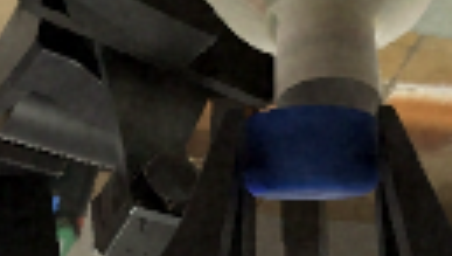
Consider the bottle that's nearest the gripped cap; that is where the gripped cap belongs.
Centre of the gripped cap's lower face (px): [310, 122]
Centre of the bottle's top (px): [328, 107]
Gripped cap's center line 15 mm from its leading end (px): [312, 192]
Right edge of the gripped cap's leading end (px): [376, 120]
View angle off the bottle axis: 58°
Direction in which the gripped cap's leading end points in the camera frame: [-0.03, -0.98, 0.21]
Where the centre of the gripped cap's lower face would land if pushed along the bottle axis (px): [309, 98]

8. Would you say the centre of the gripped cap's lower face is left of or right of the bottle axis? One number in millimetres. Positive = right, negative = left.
-4

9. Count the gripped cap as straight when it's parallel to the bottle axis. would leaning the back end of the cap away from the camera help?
no

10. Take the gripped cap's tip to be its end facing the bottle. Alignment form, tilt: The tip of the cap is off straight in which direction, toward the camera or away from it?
The tip is off straight by 16° toward the camera.
